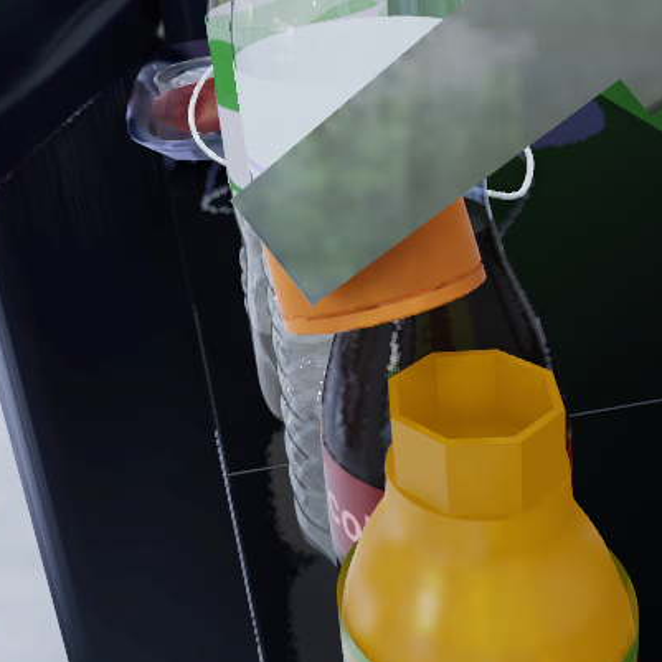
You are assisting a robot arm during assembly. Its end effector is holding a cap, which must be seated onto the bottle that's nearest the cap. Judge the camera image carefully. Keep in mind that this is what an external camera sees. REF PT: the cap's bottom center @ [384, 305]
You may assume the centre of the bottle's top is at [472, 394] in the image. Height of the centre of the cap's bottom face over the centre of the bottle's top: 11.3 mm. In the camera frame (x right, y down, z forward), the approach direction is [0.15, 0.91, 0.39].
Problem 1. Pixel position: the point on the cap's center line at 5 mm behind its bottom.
[375, 274]
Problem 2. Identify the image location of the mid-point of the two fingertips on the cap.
[319, 222]
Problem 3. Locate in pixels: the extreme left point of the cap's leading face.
[286, 329]
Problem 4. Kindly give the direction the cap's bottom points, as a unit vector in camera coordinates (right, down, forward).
[0.28, 0.96, 0.04]
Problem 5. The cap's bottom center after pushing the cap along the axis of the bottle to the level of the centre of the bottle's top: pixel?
[389, 365]
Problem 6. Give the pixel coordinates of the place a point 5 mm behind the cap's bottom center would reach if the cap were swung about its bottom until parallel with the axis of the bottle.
[382, 277]
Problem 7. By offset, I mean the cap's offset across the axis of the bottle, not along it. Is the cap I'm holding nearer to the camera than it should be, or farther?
It's farther than it should be.
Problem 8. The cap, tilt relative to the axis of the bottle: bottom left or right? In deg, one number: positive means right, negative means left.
+12
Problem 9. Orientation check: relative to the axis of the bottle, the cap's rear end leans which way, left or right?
Left
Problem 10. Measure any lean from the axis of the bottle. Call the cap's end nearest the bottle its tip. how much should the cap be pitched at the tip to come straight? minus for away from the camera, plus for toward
-19°
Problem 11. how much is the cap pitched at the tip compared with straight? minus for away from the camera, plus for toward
+19°
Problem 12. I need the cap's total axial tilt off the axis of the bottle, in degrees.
22
